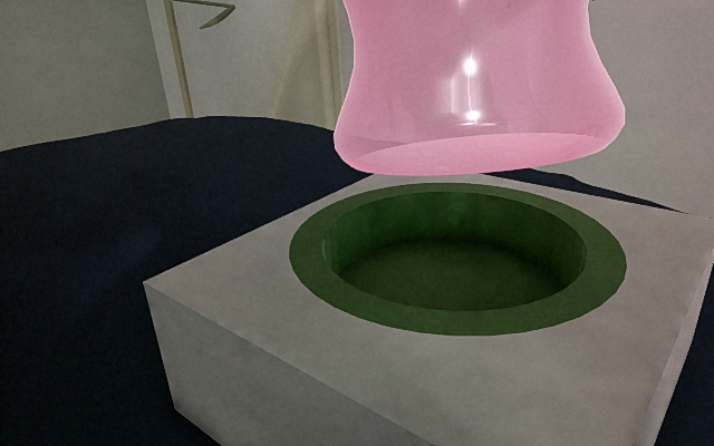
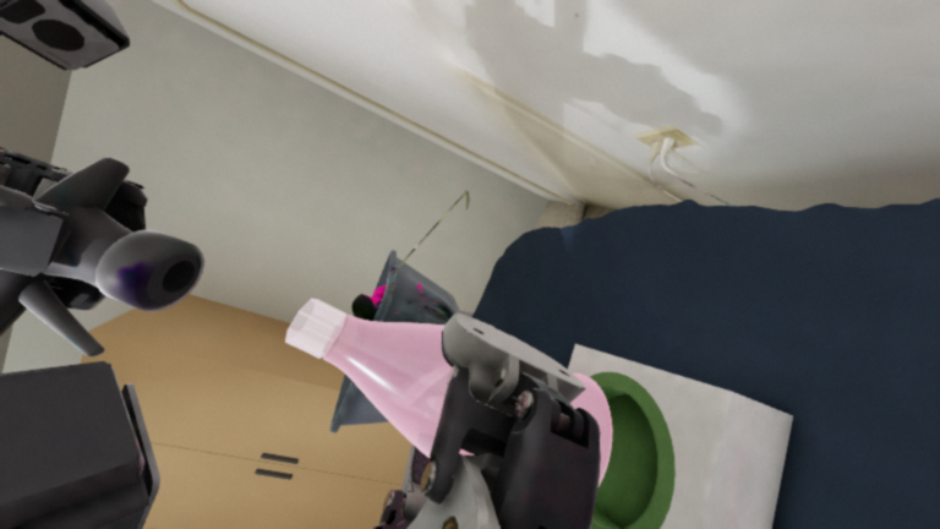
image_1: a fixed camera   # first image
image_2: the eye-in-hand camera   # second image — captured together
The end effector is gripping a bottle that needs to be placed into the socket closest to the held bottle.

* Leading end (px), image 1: (471, 150)
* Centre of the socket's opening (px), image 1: (449, 238)
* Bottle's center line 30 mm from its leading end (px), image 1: (465, 25)
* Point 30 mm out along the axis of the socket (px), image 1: (452, 131)
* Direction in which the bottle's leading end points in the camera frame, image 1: [0.11, 0.96, 0.26]
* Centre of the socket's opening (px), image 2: (602, 450)
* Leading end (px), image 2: (572, 441)
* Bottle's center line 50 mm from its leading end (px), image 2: (489, 404)
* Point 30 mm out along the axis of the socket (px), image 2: (559, 438)
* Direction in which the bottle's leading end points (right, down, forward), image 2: [0.89, 0.44, 0.11]
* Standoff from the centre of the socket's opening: 25.3 mm
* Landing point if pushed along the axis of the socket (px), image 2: (609, 451)
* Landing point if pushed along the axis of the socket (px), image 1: (467, 240)
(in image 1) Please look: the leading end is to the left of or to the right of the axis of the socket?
Right
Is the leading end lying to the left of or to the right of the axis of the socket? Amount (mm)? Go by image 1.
Right, 5.0 mm
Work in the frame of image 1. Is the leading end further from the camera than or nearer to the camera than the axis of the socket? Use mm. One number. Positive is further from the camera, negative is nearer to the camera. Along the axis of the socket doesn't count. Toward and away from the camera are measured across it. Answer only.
-0.9
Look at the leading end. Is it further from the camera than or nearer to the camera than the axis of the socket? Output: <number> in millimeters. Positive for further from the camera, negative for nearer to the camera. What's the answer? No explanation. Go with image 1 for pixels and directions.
-0.9
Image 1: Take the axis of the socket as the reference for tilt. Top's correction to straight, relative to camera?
8.6° toward the camera.
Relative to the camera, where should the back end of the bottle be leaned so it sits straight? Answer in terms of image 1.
Toward the camera
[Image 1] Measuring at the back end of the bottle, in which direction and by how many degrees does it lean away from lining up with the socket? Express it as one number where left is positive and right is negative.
+5.6°
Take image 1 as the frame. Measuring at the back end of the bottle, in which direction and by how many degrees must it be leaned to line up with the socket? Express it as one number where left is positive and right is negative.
-5.6°
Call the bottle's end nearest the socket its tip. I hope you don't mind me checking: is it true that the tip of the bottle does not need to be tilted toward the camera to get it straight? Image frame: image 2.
Yes
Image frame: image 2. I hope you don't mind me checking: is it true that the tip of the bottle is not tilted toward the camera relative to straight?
No
